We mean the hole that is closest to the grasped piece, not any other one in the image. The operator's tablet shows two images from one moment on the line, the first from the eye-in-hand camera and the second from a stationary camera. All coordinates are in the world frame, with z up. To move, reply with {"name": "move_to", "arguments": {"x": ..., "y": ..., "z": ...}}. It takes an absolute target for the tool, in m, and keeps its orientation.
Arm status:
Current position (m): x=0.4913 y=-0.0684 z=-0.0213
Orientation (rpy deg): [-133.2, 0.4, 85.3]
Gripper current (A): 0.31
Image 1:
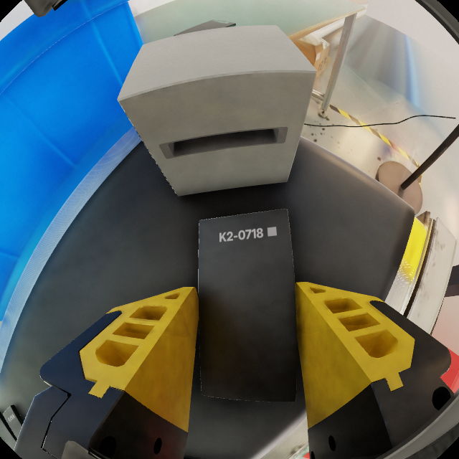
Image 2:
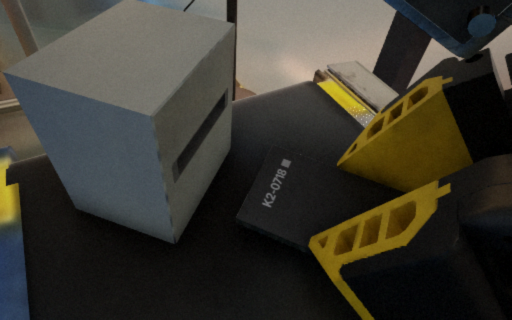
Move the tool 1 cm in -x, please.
{"name": "move_to", "arguments": {"x": 0.4813, "y": -0.0684, "z": -0.0213}}

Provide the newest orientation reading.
[-133.2, 0.4, 85.3]
